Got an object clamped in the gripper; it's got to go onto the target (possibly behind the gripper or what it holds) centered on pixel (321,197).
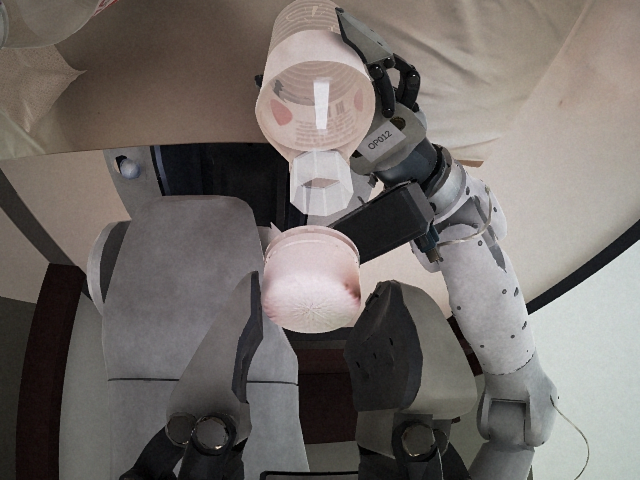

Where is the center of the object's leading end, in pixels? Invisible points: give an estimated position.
[312, 262]

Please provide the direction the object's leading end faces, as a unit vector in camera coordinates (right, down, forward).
[0.00, -0.66, 0.76]

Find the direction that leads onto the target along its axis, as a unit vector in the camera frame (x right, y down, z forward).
[-0.05, -0.84, 0.54]

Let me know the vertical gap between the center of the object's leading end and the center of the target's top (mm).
34 mm

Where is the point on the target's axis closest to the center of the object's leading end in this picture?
[326, 268]

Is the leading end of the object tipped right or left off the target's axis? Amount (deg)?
right, 2°

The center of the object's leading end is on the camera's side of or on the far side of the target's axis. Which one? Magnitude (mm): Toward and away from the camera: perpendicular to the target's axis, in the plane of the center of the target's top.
camera's side, 5 mm

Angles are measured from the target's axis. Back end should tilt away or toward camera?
away

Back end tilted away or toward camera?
toward
